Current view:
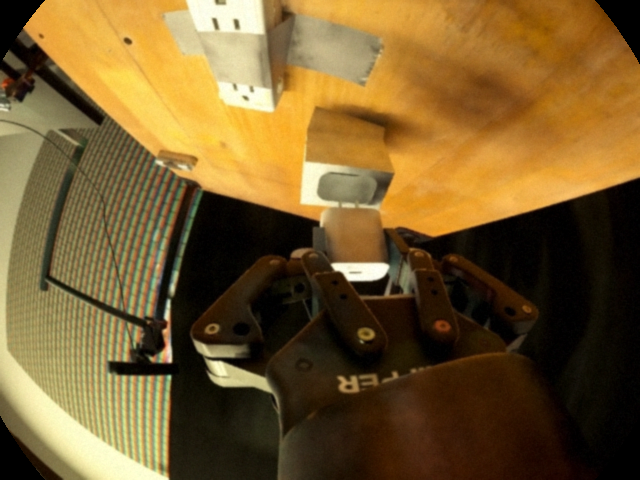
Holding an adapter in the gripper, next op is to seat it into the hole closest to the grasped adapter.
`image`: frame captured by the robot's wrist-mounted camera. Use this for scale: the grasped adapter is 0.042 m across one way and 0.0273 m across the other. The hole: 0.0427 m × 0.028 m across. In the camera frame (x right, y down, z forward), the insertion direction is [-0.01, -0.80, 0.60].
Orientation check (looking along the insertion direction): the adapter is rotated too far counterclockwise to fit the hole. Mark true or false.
True
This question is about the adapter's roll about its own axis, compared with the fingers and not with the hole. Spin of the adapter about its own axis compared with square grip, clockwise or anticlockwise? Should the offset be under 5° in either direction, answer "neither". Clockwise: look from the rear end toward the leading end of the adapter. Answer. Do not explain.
neither
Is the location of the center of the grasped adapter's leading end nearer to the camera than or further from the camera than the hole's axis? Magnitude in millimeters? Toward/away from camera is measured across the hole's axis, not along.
9 mm further
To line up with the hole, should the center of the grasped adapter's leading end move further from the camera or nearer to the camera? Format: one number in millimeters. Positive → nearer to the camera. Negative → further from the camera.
9
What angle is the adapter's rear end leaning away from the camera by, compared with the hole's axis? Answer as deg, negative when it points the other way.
5.2
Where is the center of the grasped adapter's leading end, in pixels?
(348, 201)
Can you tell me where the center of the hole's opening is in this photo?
(346, 189)
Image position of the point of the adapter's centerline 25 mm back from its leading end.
(351, 229)
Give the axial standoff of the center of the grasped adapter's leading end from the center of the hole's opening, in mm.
4
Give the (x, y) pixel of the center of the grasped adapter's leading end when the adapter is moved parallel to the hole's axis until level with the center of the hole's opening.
(347, 197)
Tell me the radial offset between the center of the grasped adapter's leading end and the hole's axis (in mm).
9
